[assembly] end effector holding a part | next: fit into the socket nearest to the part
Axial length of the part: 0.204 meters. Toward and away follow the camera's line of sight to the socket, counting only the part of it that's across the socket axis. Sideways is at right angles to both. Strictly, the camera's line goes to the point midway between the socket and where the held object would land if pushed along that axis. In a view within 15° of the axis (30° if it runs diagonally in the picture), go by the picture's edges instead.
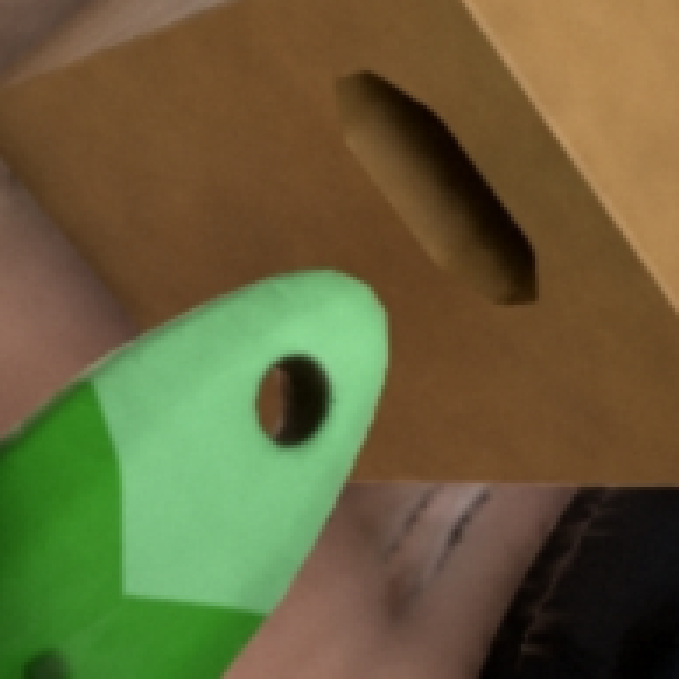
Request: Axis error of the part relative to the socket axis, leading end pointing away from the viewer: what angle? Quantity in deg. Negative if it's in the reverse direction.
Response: 6

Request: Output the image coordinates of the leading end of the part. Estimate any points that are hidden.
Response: (364, 297)

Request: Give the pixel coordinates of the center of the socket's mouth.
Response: (436, 192)

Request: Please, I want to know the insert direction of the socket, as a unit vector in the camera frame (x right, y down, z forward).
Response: [0.55, -0.60, 0.57]

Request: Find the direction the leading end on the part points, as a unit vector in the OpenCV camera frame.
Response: [0.52, -0.55, 0.65]

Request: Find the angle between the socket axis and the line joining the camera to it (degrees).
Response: 59

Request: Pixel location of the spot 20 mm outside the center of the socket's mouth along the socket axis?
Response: (310, 326)

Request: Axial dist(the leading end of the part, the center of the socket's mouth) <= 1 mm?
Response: no

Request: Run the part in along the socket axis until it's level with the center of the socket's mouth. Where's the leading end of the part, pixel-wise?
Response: (451, 203)

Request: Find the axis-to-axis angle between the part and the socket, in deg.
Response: 6
